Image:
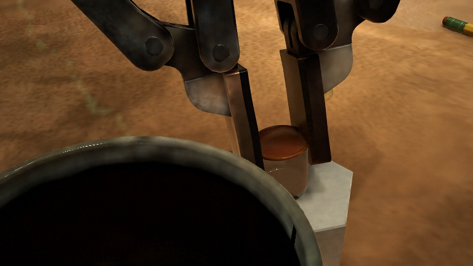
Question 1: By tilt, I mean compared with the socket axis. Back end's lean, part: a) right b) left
b
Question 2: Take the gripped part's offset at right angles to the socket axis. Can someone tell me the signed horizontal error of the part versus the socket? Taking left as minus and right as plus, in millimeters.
+1.1 mm
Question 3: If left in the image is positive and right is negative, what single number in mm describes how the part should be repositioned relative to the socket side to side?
+1.1 mm
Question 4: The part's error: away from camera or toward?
Toward the camera.
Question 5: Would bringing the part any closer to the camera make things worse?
Yes
